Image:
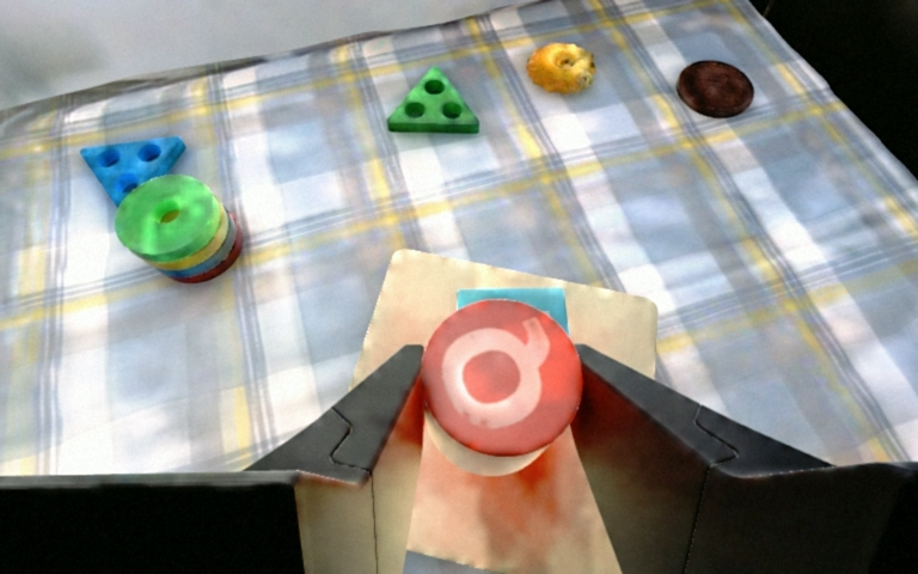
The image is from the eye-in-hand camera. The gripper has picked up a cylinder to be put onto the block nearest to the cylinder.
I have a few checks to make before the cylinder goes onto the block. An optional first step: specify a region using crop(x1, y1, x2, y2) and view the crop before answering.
crop(240, 144, 670, 574)
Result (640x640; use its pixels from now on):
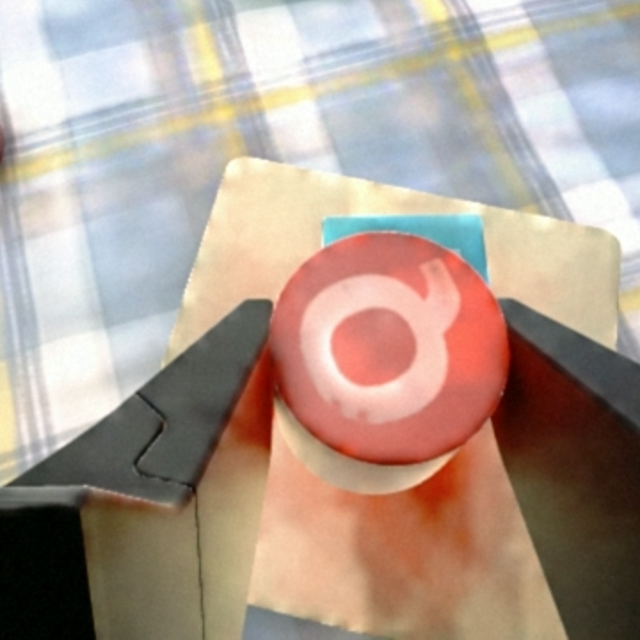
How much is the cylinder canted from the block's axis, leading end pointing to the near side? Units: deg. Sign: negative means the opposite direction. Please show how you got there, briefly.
If it were straight, the cylinder would be seen about 14° from end-on
It's seen about 15° from end-on
Its upper end leans 15 - 14 = 1° to the far side, so its leading end points to the near side
Answer: +1
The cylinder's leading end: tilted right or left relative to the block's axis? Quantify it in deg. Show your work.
Leading end at [370, 393]
20 mm back along its center line: [383, 357]
If it were straight, that would be at [380, 357]
The difference has a component of 2.8 px right
At about 7.48 px/mm, that's 2.8 / 7.48 = 0.4 mm
Its upper end leans asin(0.4 / 20) = 1° that way, so its leading end points left
Answer: left, 1 deg
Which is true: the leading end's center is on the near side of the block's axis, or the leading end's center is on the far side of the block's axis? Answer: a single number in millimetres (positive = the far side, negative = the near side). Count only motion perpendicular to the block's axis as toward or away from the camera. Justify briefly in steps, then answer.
Leading end at [370, 393], block at [408, 288]
Gap along the axis ≈ 2.8 mm
Pushed straight on, it lands at [369, 397]
Its miss has a component of 115.2 px to the near side
Scale that way ≈ 5.76 px/mm
Offset = 115.2 / 5.76 = 20.0 mm
Answer: -20.0
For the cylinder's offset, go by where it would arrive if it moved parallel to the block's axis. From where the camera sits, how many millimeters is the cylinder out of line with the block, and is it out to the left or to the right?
1.1 mm, to the left
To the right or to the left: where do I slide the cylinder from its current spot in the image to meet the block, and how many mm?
To the right, 1.1 mm
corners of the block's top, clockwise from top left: [321, 213], [482, 211], [503, 371], [325, 375]
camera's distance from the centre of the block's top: 13.5 cm
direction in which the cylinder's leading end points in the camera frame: [-0.04, 0.45, 0.89]
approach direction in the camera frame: [-0.01, 0.45, 0.89]
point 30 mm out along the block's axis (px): [432, 210]
